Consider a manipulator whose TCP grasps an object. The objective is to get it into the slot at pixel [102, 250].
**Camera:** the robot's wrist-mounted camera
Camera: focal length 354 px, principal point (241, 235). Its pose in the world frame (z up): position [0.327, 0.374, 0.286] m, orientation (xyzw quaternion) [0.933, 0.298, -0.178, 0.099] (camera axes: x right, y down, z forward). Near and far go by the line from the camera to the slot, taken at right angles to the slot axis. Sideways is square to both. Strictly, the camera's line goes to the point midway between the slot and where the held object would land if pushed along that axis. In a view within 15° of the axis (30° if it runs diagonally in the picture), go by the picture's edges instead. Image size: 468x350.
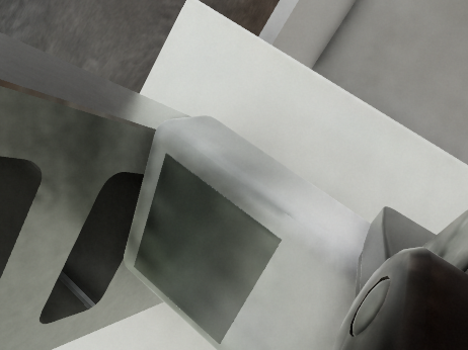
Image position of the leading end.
(159, 191)
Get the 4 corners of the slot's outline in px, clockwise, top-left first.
(110, 169), (167, 177), (97, 306), (33, 328)
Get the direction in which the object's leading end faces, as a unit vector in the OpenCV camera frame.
[-0.76, -0.59, 0.27]
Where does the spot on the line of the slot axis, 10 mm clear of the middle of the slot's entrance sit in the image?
(131, 276)
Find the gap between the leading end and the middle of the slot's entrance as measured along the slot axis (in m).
0.0010 m
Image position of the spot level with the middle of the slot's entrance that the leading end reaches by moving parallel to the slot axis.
(156, 188)
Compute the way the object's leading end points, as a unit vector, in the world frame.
[-1.00, 0.00, 0.00]
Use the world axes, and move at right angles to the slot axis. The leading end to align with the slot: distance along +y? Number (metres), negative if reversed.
-0.0178
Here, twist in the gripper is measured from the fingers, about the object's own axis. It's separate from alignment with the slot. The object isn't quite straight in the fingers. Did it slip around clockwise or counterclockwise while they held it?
It slipped around counterclockwise, 9 degrees.
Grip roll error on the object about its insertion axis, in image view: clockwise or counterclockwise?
counterclockwise
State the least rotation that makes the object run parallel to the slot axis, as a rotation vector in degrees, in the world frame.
[0, 0, 0]
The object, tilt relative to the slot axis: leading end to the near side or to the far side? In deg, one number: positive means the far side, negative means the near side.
0
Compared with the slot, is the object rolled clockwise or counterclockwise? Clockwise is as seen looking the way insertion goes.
counterclockwise
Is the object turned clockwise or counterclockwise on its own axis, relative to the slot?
counterclockwise
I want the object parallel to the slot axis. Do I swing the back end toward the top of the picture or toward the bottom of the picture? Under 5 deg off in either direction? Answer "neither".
neither
